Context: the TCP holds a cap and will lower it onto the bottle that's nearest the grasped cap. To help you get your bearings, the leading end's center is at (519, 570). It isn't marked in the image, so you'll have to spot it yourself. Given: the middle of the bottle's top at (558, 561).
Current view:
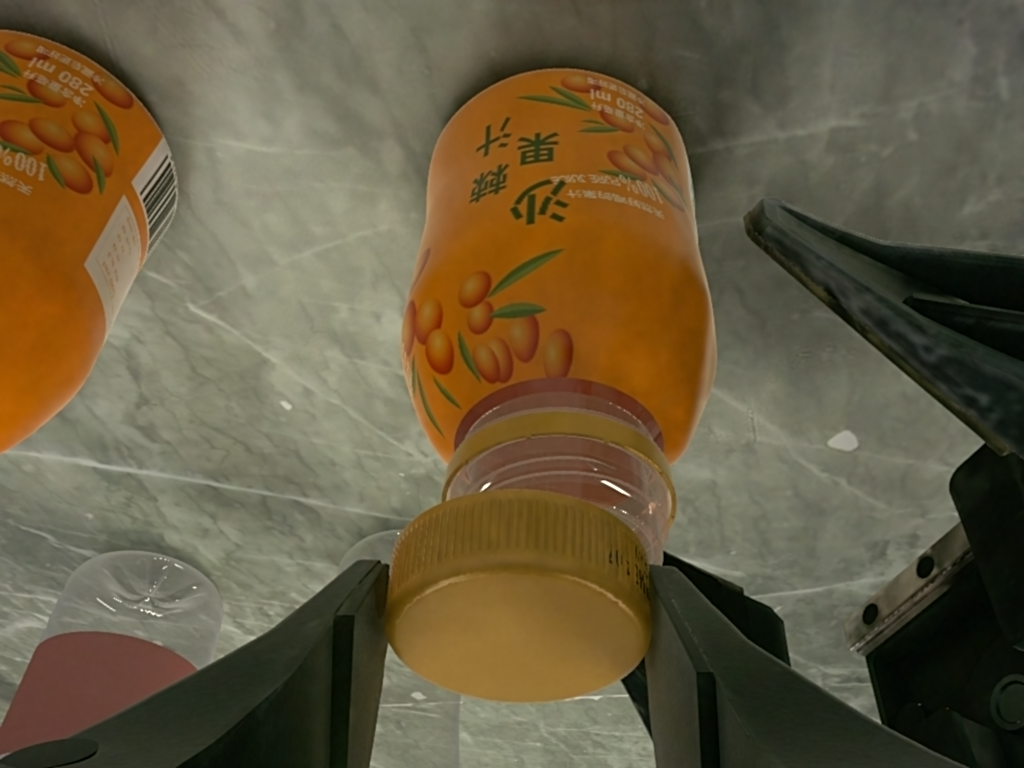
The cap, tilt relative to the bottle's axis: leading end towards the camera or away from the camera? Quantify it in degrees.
1° away
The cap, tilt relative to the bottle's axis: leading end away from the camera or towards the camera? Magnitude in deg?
1° away
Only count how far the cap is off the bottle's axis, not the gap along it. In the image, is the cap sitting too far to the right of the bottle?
No
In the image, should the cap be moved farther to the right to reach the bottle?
Yes
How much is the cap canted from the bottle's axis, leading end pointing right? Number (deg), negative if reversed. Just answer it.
0
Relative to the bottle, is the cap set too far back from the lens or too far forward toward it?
Too far forward toward the lens, 4 mm.
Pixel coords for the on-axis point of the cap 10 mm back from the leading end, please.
(517, 626)
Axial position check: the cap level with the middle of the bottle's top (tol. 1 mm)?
no
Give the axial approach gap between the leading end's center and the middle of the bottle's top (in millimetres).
5
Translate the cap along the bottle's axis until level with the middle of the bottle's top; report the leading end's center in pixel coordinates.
(520, 546)
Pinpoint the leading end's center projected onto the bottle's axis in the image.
(558, 585)
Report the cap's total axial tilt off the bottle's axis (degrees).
1
